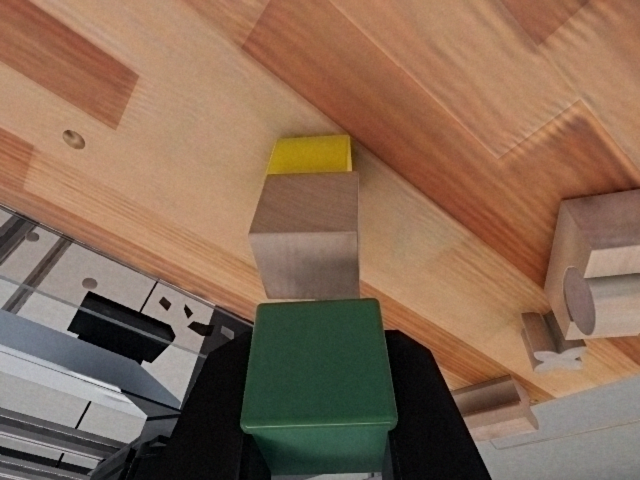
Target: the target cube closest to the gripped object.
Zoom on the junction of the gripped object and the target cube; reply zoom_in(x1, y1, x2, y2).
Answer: zoom_in(140, 140, 470, 470)
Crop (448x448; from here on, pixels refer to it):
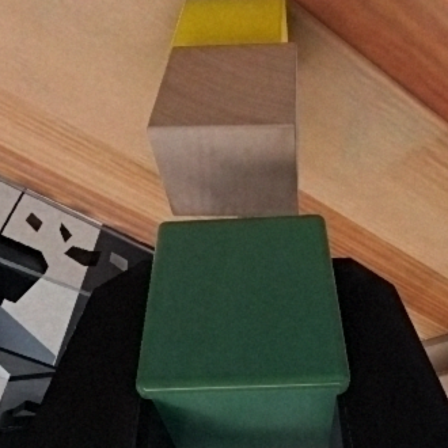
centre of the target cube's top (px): [227, 177]
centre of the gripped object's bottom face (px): [245, 262]
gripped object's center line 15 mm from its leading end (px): [246, 339]
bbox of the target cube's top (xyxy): [144, 127, 299, 219]
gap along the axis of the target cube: 19 mm
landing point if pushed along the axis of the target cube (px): [252, 186]
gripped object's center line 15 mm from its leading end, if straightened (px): [238, 339]
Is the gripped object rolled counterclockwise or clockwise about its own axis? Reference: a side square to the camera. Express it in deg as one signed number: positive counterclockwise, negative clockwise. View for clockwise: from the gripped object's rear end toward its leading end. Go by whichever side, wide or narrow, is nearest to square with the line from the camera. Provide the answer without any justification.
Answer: 3
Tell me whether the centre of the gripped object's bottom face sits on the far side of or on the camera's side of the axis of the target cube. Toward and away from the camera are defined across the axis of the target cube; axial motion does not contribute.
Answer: far side
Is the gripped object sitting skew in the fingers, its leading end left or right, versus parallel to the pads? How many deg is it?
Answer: 0°
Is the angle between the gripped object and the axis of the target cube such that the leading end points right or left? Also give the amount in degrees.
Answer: 5° left
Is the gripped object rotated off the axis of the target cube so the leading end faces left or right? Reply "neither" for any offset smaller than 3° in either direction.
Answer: left
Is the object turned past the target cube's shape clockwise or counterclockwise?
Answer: clockwise
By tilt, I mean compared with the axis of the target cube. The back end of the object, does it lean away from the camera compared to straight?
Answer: No
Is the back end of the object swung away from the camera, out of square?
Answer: No
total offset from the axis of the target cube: 6 mm
